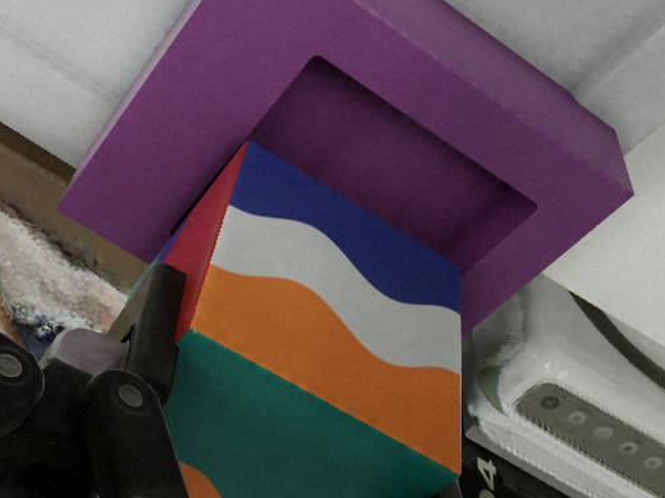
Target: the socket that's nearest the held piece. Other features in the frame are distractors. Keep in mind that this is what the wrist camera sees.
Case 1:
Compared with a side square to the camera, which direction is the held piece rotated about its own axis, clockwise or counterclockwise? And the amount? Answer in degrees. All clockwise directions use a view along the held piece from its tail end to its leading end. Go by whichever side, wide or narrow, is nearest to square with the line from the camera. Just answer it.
Clockwise, 24°
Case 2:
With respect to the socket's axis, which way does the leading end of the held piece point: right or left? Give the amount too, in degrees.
Right, 1°
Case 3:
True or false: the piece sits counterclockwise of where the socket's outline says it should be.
True.
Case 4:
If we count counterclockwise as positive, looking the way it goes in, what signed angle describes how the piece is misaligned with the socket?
2°
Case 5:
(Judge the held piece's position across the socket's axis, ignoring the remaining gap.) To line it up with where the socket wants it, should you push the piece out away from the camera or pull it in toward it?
Pull in
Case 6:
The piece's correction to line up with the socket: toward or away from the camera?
Toward
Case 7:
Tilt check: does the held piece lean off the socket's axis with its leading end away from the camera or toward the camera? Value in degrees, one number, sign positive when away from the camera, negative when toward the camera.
-1
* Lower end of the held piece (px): x=289, y=278
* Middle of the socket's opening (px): x=346, y=221
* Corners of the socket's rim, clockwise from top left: x=315, y=52, x=540, y=206, x=371, y=356, x=166, y=234
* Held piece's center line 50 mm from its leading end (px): x=252, y=452
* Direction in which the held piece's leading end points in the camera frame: [0.14, -0.59, 0.79]
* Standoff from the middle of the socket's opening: 9.8 mm
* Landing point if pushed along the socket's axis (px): x=294, y=251
